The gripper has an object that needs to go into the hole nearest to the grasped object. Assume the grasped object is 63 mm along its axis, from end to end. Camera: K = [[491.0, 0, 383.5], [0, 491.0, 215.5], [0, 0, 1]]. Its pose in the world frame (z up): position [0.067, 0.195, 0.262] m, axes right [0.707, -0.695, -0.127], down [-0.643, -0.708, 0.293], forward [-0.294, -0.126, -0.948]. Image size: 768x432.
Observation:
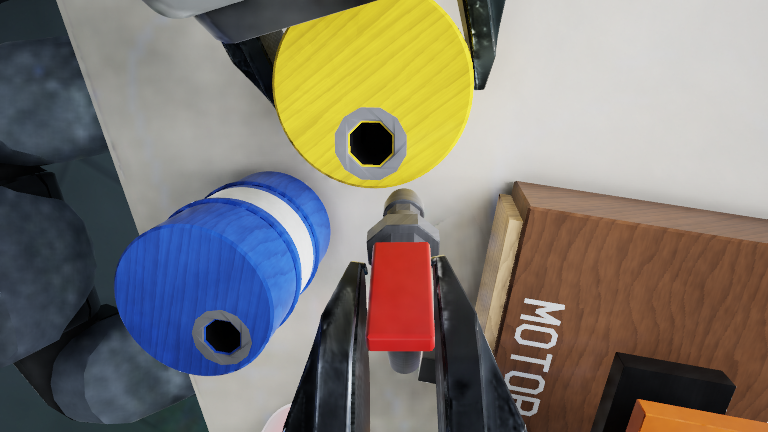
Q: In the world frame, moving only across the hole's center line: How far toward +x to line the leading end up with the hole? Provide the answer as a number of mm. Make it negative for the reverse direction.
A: +4
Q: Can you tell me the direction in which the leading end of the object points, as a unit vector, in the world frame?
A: [0.18, 0.30, -0.94]
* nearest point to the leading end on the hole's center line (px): (368, 146)
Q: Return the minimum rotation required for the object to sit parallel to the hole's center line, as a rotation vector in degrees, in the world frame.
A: [-17, 11, 0]
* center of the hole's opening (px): (370, 144)
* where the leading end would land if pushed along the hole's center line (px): (405, 197)
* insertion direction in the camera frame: [0.13, -0.29, 0.95]
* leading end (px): (403, 200)
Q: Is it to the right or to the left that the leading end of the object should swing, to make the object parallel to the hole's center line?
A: right
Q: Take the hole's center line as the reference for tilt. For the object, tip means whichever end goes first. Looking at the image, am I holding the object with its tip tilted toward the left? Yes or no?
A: Yes
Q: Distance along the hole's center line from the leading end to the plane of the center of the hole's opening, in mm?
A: Can't tell exactly when looking along the axis: probably 0 to 15 mm. A look from the side would help.
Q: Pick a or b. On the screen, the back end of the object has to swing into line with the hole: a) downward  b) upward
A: b
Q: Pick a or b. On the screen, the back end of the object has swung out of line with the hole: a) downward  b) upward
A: a
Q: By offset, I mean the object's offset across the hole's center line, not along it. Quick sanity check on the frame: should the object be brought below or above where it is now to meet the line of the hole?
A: Above
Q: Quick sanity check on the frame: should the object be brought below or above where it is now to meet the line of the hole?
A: Above
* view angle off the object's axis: 35°
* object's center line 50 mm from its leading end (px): (402, 331)
